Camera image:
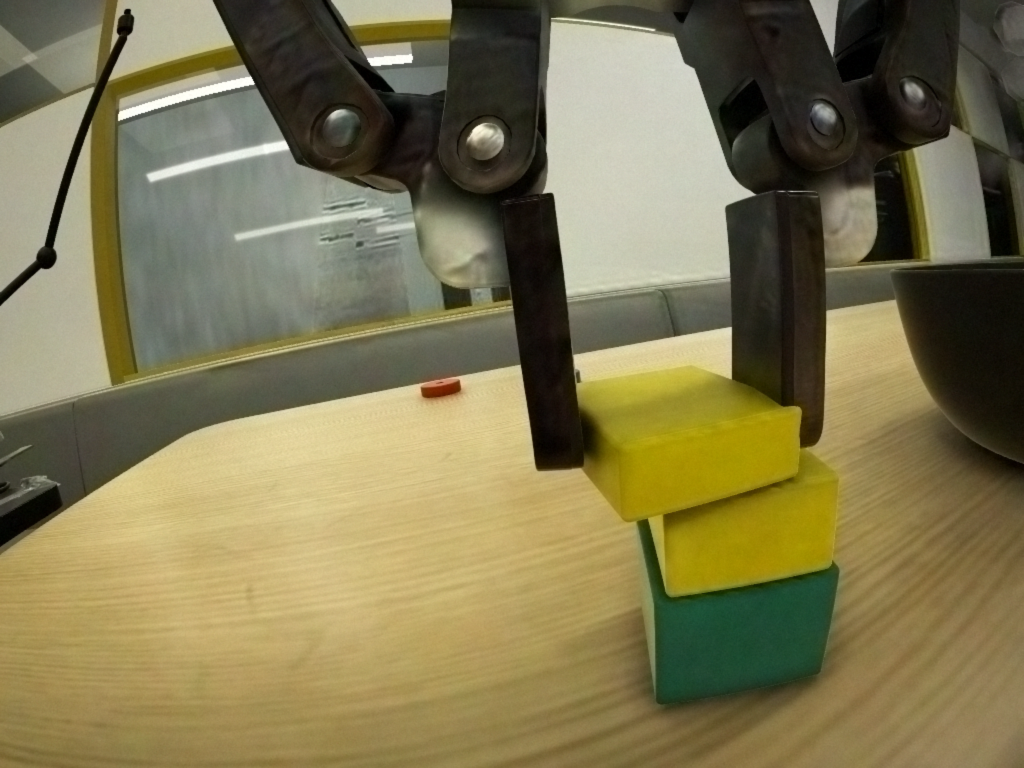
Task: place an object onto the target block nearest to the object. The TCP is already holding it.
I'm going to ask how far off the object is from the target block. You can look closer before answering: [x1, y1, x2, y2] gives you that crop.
[390, 158, 1000, 768]
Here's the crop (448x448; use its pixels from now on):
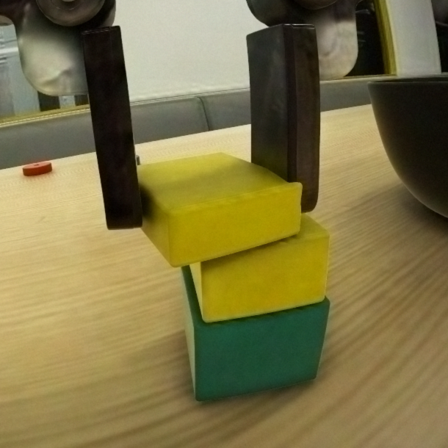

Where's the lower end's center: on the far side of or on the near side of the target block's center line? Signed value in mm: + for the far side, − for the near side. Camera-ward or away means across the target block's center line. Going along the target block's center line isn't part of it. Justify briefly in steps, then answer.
Lower end at (204, 222), target block at (248, 216)
Gap along the axis ≈ 1.9 mm
Pushed straight on, it lands at (204, 230)
Its miss has a component of 11.1 px to the near side
Scale that way ≈ 1.57 px/mm
Offset = 11.1 / 1.57 = 7.1 mm
Final answer: -7.1

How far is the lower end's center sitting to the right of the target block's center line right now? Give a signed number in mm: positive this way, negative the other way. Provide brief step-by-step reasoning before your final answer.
Lower end at (204, 222), target block at (248, 216)
Gap along the axis ≈ 1.9 mm
Pushed straight on, it lands at (204, 230)
Its miss has a component of 44.1 px left
Scale that way ≈ 4.36 px/mm
Offset = 44.1 / 4.36 = 10.1 mm
Final answer: -10.1

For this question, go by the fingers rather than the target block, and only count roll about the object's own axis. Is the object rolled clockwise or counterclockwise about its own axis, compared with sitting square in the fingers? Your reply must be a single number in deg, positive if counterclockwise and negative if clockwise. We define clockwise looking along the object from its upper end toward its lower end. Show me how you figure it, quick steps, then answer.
Across its lower end, its midline runs from (143, 235) to (257, 209)
Square in the fingers, that would run from (140, 228) to (264, 215)
So it's rolled about 15° counterclockwise
Final answer: 15

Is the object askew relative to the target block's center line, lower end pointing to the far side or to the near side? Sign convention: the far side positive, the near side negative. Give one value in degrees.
3

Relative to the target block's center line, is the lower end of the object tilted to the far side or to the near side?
Far side

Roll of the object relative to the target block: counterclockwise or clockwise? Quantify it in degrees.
Counterclockwise, 17°

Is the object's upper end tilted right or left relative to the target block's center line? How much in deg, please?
Right, 3°

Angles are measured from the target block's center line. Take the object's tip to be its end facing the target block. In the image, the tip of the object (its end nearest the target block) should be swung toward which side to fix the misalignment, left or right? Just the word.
right

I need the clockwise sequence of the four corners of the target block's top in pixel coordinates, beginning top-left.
(182, 204), (279, 190), (333, 231), (199, 253)

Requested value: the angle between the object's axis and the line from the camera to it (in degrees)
67°

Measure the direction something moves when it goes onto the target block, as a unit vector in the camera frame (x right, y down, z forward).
[0.15, 0.97, 0.16]

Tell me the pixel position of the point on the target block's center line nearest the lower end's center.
(248, 208)

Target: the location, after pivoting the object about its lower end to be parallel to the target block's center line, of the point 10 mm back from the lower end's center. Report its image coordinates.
(200, 177)
